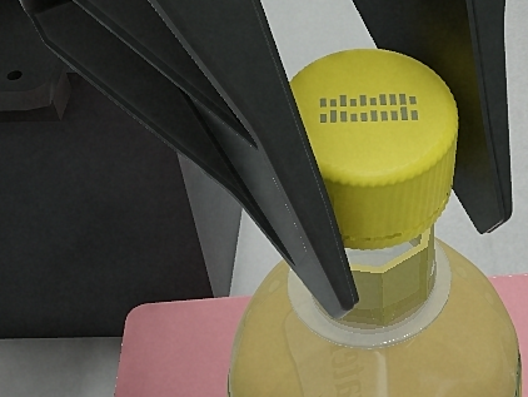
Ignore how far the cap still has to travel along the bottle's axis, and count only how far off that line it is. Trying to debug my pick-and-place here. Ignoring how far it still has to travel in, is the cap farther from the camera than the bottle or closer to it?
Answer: Farther

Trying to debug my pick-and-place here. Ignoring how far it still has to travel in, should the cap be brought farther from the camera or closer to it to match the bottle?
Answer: Closer

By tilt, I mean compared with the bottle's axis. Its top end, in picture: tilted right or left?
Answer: right

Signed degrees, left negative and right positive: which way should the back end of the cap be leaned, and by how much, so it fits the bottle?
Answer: -2°

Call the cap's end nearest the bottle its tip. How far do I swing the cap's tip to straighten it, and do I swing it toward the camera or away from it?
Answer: 6°, toward the camera
